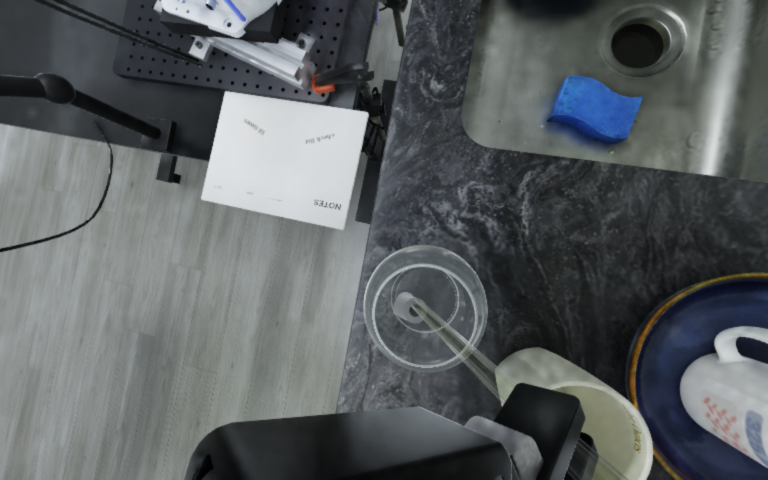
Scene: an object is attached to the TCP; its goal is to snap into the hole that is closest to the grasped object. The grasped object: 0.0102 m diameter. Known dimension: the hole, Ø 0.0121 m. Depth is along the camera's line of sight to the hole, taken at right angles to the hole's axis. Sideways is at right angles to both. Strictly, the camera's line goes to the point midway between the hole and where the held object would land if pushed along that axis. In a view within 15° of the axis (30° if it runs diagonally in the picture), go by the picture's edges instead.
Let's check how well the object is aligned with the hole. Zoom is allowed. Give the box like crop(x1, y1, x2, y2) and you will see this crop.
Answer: crop(350, 250, 450, 350)
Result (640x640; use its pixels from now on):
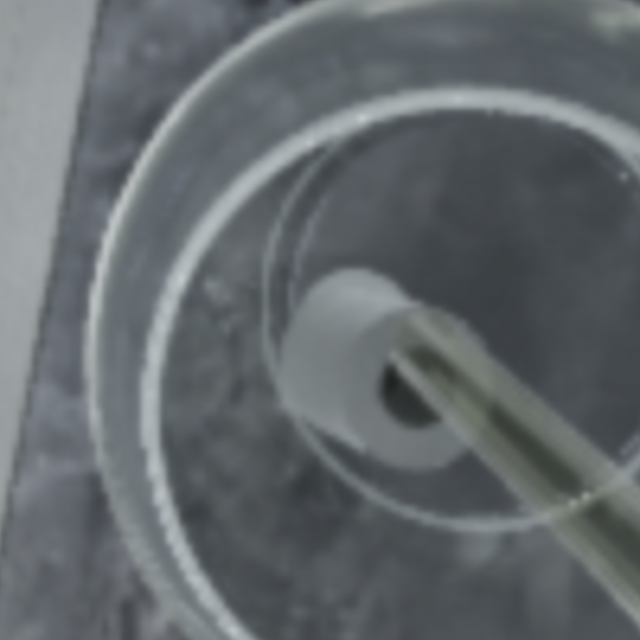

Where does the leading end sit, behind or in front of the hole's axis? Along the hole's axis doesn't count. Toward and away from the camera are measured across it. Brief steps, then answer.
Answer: Leading end at (423, 345), hole at (418, 387)
Gap along the axis ≈ 8.9 mm
Pushed straight in, it lands at (404, 339)
Its miss has a component of 27.0 px toward the viewer
Scale that way ≈ 6.3 px/mm
Offset = 27.0 / 6.3 = 4.3 mm
So: In front

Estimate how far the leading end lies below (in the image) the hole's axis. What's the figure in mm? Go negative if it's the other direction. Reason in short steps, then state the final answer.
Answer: Leading end at (423, 345), hole at (418, 387)
Gap along the axis ≈ 8.9 mm
Pushed straight in, it lands at (404, 339)
Its miss has a component of 41.0 px toward the top of the picture
Scale that way ≈ 6.67 px/mm
Offset = 41.0 / 6.67 = 6.1 mm
So: -6.1
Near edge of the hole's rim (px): (382, 375)
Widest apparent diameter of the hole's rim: 81 px
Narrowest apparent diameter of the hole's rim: 75 px
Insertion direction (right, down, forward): [-0.20, 0.13, 0.97]
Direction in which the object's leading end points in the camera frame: [-0.16, -0.03, 0.99]
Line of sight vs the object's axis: 21 deg
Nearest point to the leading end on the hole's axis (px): (437, 394)
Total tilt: 10 deg
